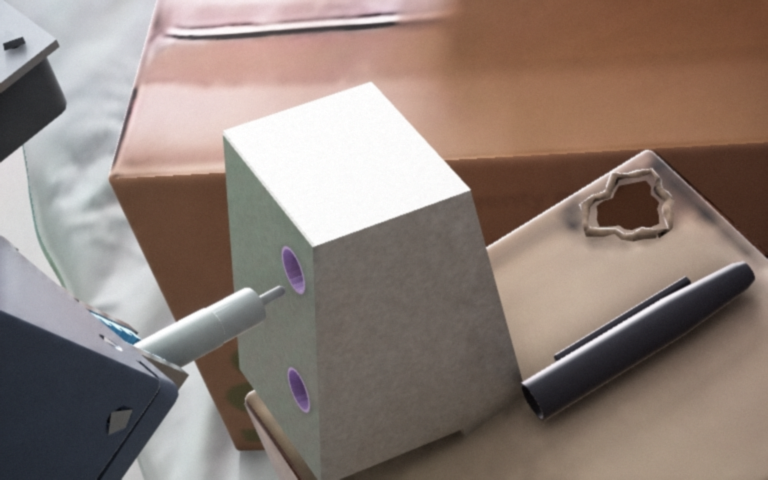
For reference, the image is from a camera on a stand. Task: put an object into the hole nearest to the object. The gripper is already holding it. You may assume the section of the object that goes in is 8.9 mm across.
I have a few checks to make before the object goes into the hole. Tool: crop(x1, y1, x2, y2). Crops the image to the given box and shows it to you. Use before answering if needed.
crop(140, 170, 350, 380)
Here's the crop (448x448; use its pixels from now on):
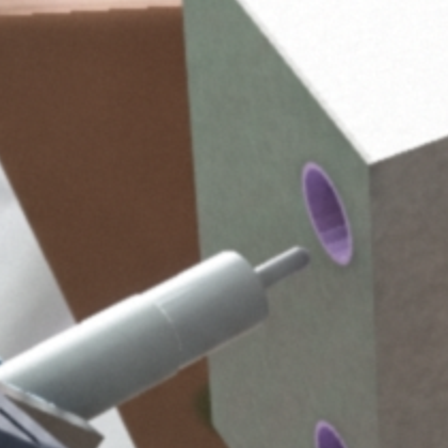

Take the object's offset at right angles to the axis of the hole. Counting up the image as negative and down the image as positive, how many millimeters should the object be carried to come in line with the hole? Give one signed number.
-3.5 mm

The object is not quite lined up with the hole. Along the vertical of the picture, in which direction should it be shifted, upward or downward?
Upward

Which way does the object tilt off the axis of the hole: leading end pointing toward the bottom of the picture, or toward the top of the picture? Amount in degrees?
7° up

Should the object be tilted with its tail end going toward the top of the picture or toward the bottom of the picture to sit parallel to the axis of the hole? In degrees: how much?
7° up

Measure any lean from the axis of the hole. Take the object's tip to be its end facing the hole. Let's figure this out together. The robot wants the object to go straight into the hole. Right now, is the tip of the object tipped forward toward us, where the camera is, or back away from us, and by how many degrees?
Back away from us, 14 degrees.

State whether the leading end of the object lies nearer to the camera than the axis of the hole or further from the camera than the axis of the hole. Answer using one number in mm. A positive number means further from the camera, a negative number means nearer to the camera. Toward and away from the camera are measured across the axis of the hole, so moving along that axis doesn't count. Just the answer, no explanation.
2.2

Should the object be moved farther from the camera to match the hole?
No

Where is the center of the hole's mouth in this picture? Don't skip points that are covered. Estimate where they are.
(326, 213)

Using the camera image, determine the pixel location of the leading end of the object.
(307, 254)

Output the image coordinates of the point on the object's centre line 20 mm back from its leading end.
(167, 328)

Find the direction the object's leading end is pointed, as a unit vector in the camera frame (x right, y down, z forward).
[0.72, -0.39, 0.57]

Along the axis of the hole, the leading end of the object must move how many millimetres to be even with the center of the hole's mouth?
3.0 mm

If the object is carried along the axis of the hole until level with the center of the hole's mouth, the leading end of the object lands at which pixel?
(331, 245)

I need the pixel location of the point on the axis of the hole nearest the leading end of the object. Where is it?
(302, 222)
